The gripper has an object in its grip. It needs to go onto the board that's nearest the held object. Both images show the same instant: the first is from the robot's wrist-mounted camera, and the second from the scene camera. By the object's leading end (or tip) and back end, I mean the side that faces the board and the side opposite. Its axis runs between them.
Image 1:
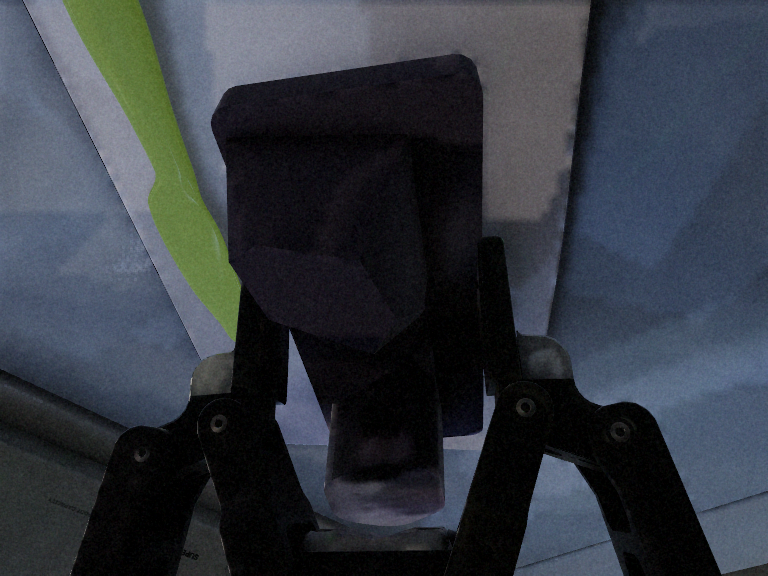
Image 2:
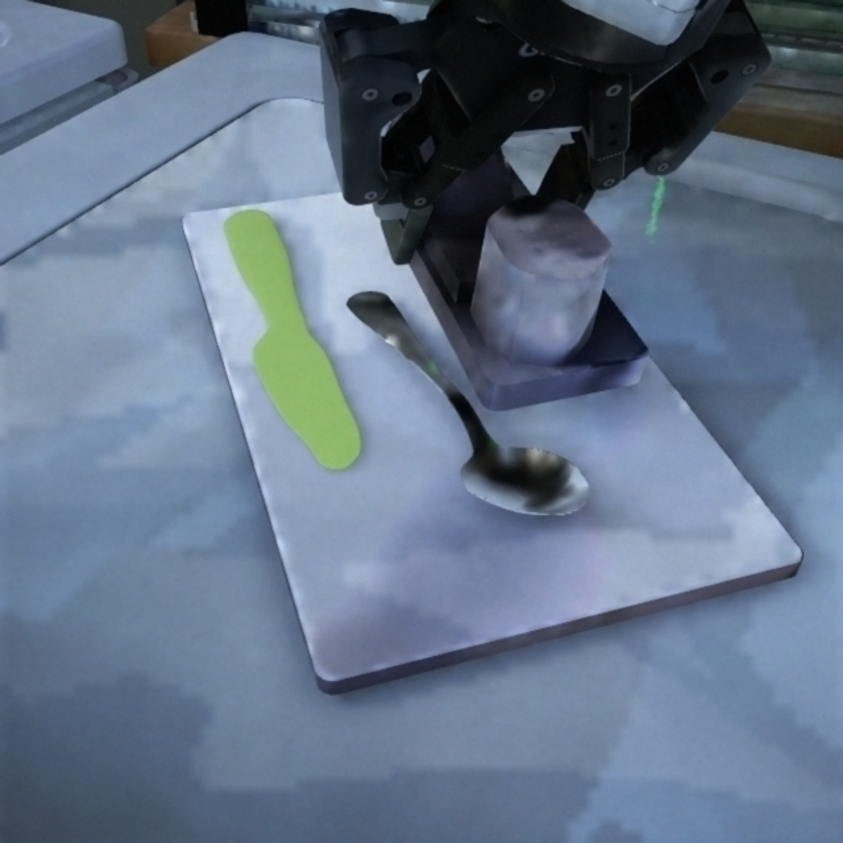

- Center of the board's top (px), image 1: (339, 237)
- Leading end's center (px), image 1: (383, 298)
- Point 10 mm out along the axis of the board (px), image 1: (334, 253)
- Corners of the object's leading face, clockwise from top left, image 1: (206, 87), (478, 51), (480, 411), (336, 419)
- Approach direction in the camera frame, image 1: [0.10, -0.65, 0.75]
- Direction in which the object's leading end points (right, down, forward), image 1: [0.02, -0.72, 0.70]
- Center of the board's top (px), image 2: (435, 350)
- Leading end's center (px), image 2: (489, 270)
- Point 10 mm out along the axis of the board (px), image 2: (436, 328)
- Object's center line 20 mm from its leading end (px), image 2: (498, 224)
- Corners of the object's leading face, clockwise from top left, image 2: (357, 174), (491, 164), (649, 387), (486, 412)
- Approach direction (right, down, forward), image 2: [-0.01, 0.77, 0.64]
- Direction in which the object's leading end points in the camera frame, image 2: [-0.12, 0.72, 0.68]
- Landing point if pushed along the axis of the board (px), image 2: (484, 343)
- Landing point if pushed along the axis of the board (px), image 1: (393, 238)

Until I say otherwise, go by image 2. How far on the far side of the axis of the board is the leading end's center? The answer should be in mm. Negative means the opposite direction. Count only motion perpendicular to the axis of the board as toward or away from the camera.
6.1

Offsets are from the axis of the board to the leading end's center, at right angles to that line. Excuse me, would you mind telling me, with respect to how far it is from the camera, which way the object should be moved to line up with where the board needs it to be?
Nearer the camera

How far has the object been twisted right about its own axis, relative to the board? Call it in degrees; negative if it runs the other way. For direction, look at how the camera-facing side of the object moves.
1

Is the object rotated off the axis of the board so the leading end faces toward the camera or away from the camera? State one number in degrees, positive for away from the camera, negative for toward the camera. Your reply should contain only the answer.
4

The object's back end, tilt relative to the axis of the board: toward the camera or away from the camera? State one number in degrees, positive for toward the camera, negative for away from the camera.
4

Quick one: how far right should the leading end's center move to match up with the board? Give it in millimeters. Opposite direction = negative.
-18.7

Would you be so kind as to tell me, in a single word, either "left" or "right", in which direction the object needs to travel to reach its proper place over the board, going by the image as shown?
left

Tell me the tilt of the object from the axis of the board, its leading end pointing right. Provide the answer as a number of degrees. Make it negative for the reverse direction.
-6

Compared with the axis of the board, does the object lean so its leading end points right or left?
Left

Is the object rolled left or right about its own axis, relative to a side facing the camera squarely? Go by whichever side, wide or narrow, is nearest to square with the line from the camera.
Right

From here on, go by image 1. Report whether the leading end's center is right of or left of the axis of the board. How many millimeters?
19.0 mm right

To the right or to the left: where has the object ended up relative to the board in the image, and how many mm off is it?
To the right, 19.0 mm
